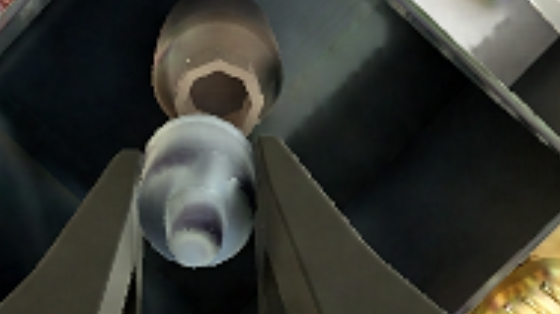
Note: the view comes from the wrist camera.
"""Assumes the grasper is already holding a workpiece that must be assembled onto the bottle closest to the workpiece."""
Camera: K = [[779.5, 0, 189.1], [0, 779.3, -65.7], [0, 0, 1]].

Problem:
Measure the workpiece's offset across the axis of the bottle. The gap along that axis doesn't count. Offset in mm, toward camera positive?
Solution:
-9.1 mm

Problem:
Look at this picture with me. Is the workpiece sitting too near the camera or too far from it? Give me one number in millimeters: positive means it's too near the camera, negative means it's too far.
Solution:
-9.1 mm

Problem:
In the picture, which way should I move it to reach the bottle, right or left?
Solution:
right

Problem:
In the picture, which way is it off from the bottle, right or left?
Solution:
left

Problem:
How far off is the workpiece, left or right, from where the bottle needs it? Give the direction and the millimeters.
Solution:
2.2 mm left
